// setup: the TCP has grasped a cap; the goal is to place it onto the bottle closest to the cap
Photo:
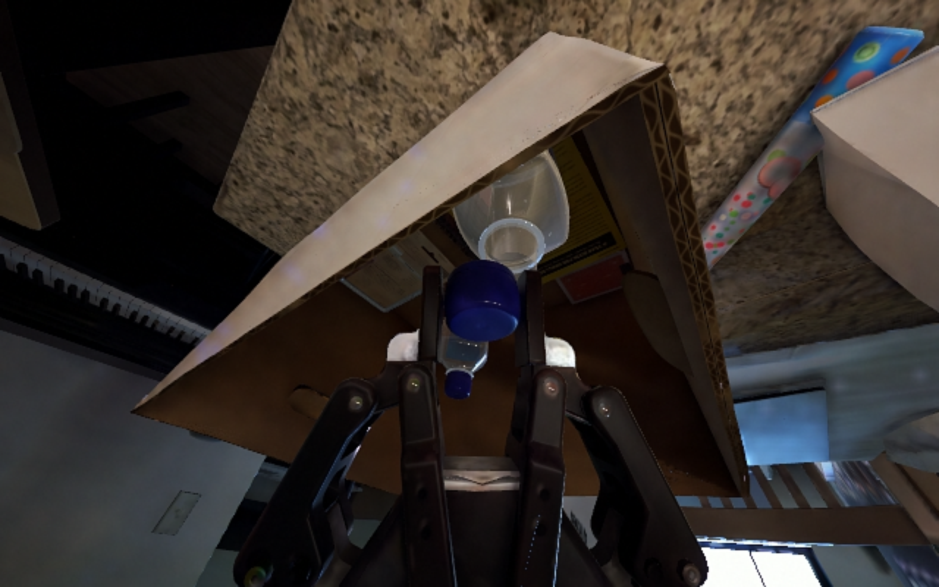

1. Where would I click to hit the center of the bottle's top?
[511, 272]
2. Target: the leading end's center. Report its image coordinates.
[481, 283]
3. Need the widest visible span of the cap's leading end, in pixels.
69
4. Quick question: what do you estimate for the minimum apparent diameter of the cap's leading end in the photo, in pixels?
44
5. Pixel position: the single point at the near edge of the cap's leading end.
[481, 258]
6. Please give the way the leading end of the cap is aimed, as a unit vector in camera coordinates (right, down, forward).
[0.00, -0.78, 0.62]
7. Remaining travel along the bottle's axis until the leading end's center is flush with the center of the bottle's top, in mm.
7.5 mm
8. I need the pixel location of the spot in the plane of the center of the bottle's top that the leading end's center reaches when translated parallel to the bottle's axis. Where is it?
[482, 271]
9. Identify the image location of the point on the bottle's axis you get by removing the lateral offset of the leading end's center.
[511, 284]
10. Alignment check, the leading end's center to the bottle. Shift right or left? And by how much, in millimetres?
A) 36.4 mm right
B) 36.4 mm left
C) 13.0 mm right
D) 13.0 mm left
C
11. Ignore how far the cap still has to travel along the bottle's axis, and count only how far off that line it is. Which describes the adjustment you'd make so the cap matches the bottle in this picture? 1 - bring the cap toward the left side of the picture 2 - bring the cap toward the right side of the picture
2
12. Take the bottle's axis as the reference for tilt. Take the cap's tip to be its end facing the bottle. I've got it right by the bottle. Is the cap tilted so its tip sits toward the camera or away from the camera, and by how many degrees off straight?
Tip toward the camera, 6°
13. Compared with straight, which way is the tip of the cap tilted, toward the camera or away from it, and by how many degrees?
Toward the camera, 6°
